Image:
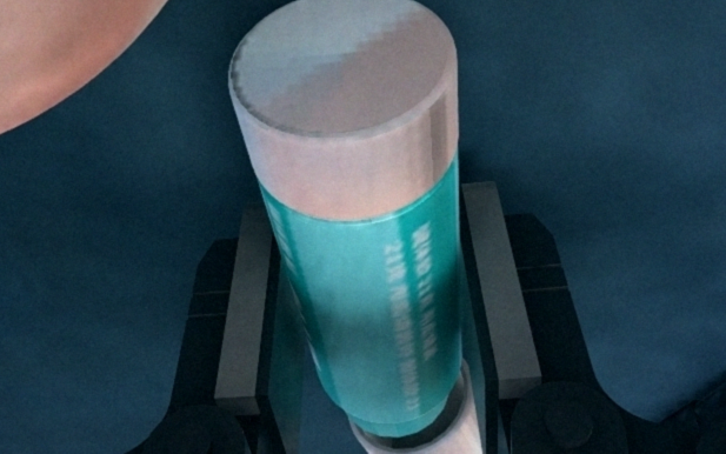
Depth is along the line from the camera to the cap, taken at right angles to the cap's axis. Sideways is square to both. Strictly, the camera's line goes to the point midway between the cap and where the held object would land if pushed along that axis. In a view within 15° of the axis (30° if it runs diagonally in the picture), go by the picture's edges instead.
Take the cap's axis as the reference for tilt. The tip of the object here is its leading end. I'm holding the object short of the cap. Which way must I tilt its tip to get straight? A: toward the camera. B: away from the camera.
A
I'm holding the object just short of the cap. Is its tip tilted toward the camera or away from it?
Away from the camera.
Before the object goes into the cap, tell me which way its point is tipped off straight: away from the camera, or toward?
Away
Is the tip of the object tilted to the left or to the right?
The tip is tilted to the left.
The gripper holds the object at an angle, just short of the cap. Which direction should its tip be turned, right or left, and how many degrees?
Right, 11 degrees
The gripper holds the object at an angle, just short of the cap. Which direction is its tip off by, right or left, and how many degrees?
Left, 11 degrees
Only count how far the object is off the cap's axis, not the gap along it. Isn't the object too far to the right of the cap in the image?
No
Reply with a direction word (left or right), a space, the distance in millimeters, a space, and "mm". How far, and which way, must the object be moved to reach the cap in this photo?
right 1.2 mm
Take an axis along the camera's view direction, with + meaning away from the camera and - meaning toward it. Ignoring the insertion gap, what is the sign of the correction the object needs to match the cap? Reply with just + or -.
+
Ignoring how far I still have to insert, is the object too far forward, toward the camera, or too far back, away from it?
It's too far forward.
